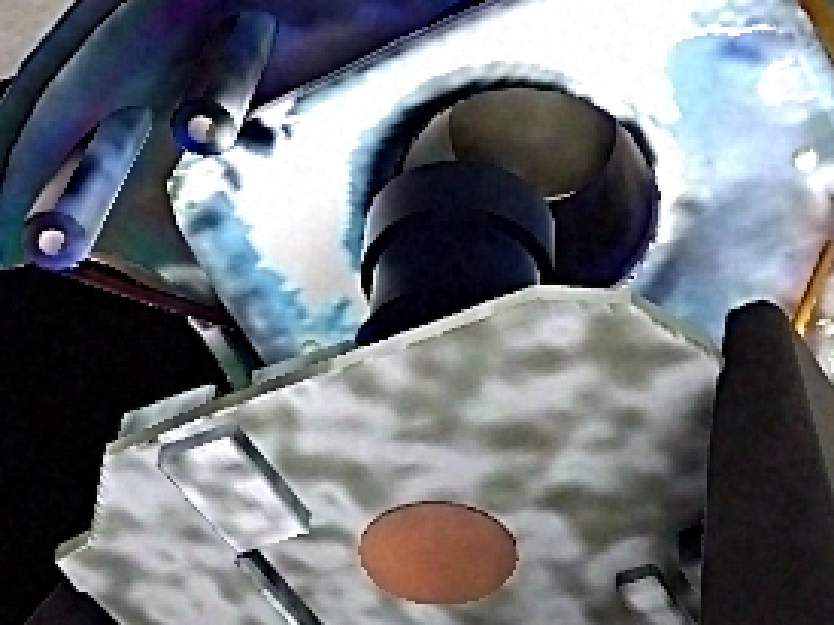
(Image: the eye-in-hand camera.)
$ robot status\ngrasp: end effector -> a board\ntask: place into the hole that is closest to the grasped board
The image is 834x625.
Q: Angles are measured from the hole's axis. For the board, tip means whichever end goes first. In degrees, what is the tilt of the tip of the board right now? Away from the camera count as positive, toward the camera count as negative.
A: -10°

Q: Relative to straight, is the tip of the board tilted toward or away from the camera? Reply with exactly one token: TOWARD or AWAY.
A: TOWARD

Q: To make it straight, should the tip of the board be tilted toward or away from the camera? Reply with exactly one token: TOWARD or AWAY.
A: AWAY

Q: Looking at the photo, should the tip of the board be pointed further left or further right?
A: It should be pointed further right.

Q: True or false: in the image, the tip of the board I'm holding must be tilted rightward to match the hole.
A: True

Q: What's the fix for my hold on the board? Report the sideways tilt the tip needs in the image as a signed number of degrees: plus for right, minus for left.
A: 3°

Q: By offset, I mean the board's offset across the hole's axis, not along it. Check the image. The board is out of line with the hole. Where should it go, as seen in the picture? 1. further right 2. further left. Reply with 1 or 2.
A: 1

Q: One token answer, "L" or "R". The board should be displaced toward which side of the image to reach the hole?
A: R

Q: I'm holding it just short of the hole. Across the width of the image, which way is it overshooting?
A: To the left.
